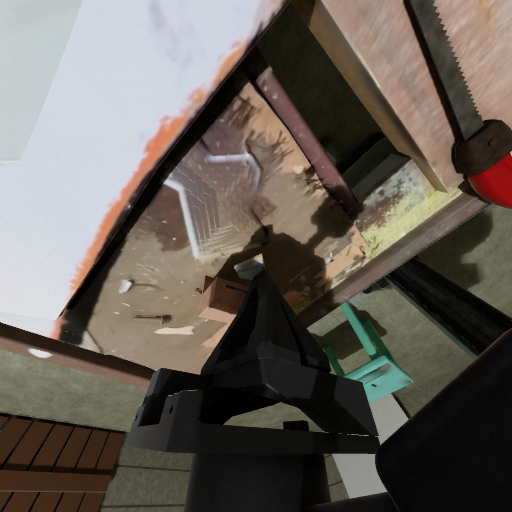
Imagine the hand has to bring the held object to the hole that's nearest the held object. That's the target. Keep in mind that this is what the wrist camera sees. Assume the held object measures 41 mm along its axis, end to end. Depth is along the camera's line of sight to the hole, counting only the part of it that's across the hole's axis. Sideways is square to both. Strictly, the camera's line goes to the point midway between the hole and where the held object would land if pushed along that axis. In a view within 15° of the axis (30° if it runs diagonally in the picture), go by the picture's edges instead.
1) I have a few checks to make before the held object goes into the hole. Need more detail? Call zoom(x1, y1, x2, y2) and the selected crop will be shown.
zoom(190, 220, 290, 320)
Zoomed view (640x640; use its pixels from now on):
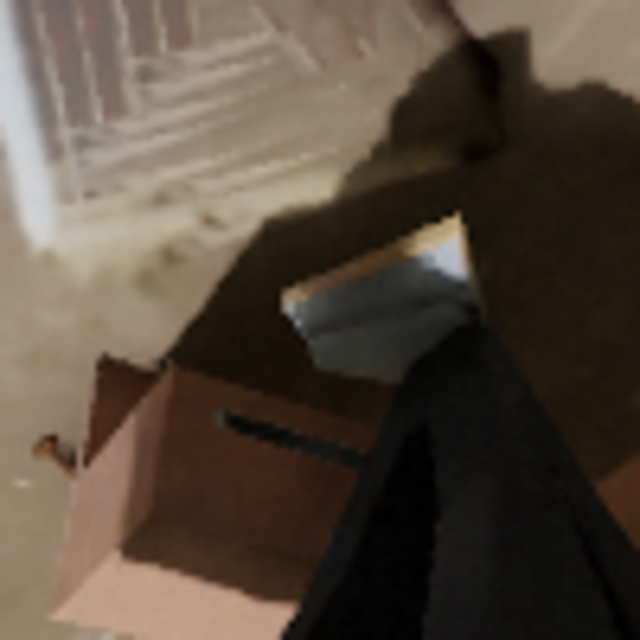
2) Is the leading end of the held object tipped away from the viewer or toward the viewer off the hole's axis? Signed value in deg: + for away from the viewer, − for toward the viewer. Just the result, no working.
11
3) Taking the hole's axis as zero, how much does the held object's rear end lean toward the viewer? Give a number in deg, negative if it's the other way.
11
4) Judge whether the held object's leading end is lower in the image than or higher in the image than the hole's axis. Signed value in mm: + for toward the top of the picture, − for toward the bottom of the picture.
3.7
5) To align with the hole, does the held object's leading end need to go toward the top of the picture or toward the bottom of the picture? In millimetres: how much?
Down, 3.7 mm
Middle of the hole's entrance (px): (304,444)
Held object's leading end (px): (341,373)
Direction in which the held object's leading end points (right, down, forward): [-0.35, 0.50, 0.79]
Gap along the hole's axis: 18.5 mm
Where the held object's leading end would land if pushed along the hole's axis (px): (282,430)
